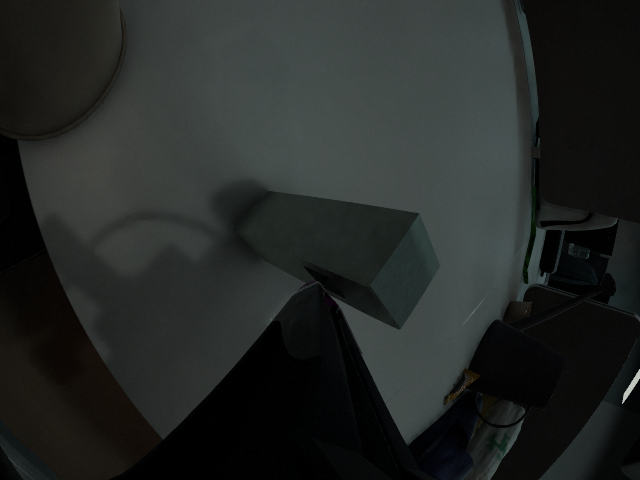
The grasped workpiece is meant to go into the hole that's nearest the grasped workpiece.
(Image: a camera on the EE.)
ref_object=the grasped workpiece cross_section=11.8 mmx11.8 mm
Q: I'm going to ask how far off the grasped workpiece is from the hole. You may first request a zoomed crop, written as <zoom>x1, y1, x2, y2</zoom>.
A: <zoom>280, 250, 390, 360</zoom>
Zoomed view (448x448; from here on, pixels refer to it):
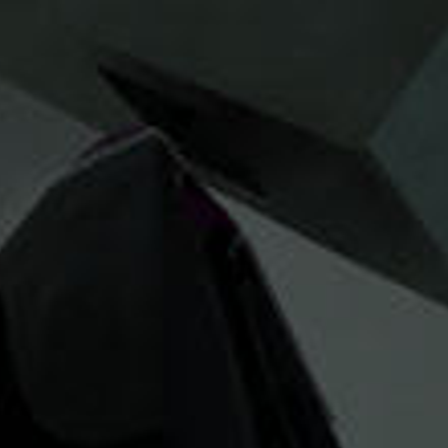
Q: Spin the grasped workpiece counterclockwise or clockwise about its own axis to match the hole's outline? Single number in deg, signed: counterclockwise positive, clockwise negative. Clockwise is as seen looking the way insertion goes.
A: -20
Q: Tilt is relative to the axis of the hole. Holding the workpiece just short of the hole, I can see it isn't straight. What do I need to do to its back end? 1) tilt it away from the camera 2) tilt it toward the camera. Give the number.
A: 2
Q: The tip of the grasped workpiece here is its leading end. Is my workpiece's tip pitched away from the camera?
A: No.
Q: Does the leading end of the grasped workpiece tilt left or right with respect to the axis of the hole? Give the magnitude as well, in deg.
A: 9° right
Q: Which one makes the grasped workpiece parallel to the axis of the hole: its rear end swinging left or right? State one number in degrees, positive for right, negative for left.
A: 9
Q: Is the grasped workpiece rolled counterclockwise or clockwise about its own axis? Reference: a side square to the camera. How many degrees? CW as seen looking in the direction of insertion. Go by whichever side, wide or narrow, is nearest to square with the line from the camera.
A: 24° clockwise
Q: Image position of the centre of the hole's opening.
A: [180, 131]
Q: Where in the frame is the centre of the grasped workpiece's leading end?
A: [192, 175]
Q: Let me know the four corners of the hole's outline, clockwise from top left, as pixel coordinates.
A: [88, 60], [192, 107], [273, 202], [170, 150]
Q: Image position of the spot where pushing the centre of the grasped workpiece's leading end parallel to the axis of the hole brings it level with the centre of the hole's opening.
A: [209, 153]
